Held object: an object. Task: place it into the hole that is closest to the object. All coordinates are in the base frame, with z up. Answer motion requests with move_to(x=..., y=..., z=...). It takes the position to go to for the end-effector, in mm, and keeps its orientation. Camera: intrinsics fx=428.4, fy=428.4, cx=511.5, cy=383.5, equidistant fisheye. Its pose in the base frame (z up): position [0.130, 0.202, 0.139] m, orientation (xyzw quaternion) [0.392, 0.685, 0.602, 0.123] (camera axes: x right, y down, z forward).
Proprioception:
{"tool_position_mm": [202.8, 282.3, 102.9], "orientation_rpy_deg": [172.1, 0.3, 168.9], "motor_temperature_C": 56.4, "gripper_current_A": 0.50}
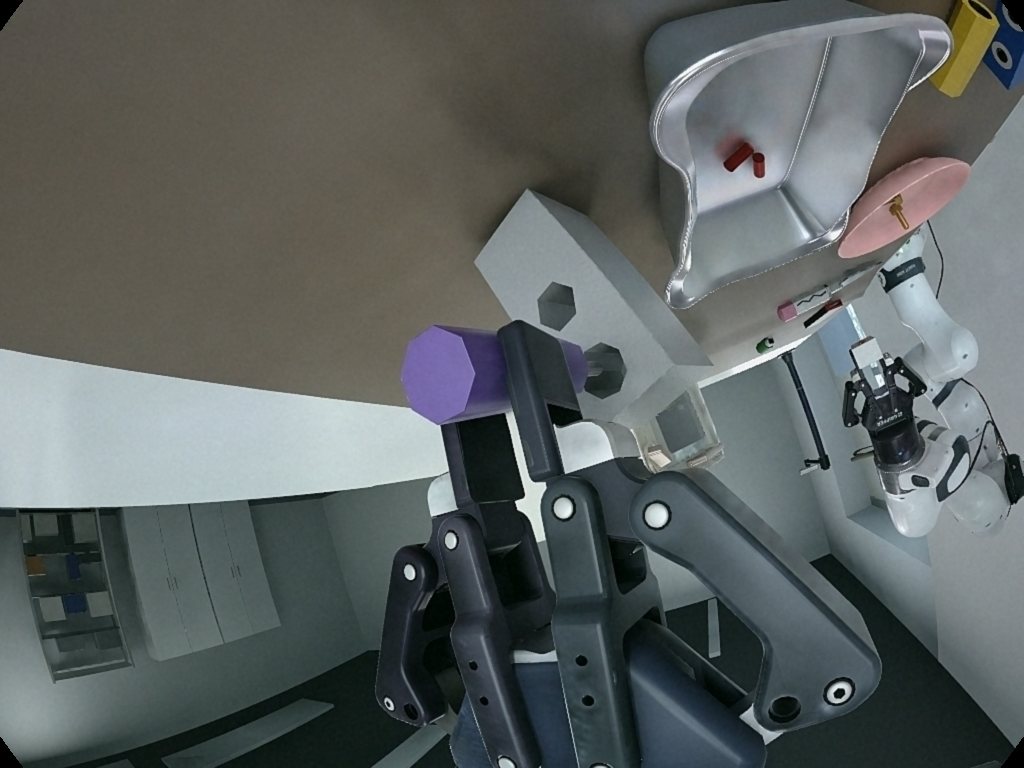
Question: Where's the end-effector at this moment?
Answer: [202.8, 282.3, 102.9]
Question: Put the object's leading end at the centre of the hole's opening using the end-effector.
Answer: move_to(x=202.7, y=285.7, z=104.0)
